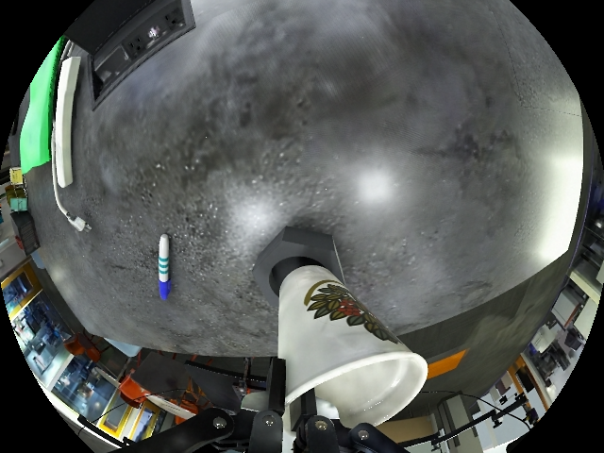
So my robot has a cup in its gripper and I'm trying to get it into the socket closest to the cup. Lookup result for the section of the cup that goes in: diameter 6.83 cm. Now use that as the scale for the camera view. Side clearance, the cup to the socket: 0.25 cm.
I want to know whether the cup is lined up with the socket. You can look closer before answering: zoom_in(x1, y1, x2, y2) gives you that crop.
zoom_in(170, 193, 430, 453)
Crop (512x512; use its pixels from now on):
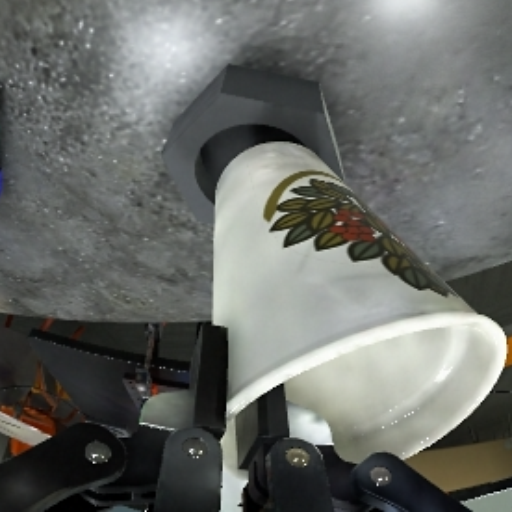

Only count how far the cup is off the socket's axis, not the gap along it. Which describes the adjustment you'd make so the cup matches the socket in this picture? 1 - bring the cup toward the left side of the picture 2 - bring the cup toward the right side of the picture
1
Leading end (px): [273, 193]
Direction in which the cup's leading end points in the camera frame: [-0.16, -0.20, 0.97]
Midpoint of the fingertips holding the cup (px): [232, 350]
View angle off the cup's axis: 31.0°
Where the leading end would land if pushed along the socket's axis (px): [274, 172]
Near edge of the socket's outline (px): [256, 123]
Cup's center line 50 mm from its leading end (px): [294, 245]

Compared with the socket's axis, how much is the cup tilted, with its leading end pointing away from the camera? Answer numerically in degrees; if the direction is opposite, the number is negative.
12.8

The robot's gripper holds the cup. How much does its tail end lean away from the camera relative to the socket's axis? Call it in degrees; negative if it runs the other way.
-12.8
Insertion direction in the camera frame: [0.04, -0.40, 0.91]

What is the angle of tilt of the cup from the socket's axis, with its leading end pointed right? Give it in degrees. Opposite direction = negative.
-11.0

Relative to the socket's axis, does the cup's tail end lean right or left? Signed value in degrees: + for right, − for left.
11.0
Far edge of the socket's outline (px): [253, 218]
